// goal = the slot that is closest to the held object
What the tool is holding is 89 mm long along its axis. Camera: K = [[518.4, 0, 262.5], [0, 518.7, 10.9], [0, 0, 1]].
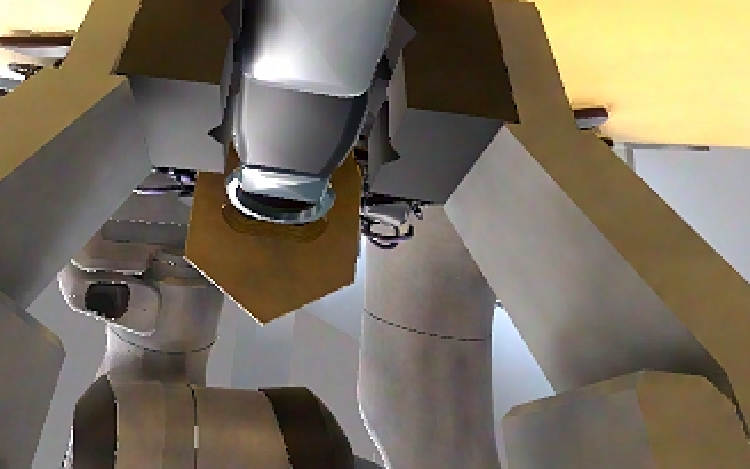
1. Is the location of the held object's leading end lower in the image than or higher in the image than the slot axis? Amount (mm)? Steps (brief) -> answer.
Leading end at [274, 217], slot at [274, 217]
Gap along the axis ≈ 2.7 mm
Pushed straight in, it lands at [274, 216]
Its miss has a component of 0.5 px up in the image
Scale that way ≈ 5.04 px/mm
Offset = 0.5 / 5.04 = 0.1 mm
=> higher, 0.1 mm

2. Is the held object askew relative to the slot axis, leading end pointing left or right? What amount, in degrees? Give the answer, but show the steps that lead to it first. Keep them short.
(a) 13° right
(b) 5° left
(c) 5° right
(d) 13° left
Leading end at [274, 217]
50 mm back along its center line: [303, 74]
If it were straight, that would be at [271, 257]
The difference has a component of 34.5 px right
At about 7.91 px/mm, that's 34.5 / 7.91 = 4.4 mm
Its back end leans asin(4.4 / 50) = 5° that way, so its leading end points left
=> b

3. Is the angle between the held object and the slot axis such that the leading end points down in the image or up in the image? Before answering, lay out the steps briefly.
Leading end at [274, 217]
50 mm back along its center line: [303, 74]
If it were straight, that would be at [271, 257]
The difference has a component of 181.8 px up in the image
At about 8.22 px/mm, that's 181.8 / 8.22 = 22.1 mm
Its back end leans asin(22.1 / 50) = 26° that way, so its leading end points down in the image
=> down
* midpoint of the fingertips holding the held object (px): [313, 7]
